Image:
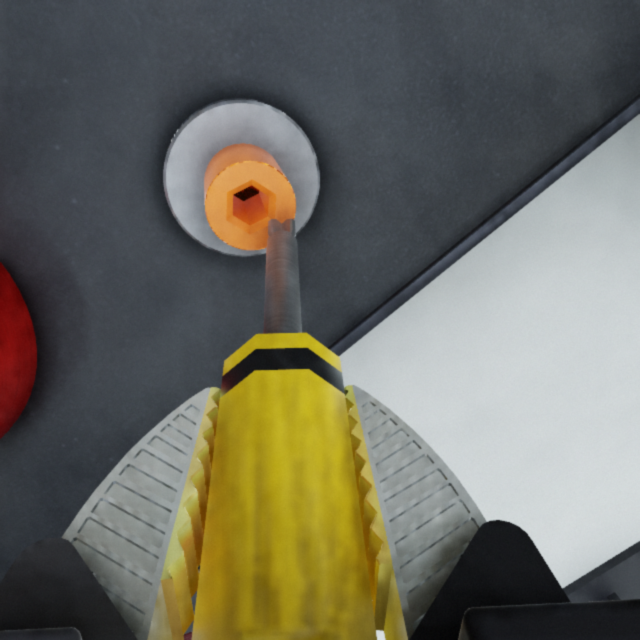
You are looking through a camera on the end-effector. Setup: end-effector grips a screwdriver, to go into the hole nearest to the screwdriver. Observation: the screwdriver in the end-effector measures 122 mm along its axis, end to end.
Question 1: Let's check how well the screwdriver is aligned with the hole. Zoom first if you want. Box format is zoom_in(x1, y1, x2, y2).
zoom_in(170, 130, 360, 320)
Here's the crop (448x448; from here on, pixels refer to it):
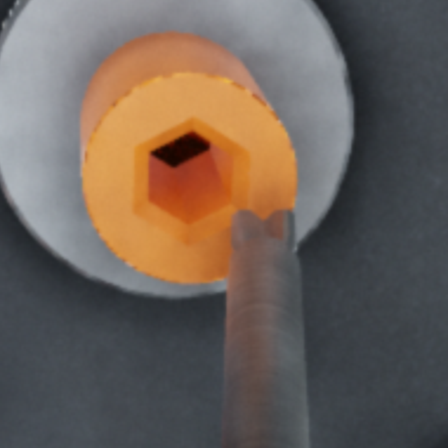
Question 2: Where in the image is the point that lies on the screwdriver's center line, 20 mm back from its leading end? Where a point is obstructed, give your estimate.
(264, 311)
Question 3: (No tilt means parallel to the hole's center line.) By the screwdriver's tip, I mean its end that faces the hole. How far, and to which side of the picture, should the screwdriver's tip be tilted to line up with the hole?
11° to the left
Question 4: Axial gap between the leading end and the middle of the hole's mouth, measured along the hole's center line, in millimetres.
4.2 mm
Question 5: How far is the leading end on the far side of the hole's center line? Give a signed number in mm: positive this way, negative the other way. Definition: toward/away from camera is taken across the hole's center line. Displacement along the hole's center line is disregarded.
7.9
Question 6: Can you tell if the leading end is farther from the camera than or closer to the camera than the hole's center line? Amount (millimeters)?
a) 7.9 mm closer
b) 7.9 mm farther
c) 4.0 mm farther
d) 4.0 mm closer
b
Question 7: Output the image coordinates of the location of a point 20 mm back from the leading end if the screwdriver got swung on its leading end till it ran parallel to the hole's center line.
(286, 281)
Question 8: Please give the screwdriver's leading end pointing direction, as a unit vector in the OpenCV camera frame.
[-0.06, -0.62, 0.78]
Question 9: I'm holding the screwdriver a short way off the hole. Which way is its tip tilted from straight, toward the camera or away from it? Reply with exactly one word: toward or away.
toward
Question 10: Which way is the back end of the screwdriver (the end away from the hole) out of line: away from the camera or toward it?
Away from the camera
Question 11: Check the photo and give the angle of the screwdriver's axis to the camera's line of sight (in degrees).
29
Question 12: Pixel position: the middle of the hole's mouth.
(191, 182)
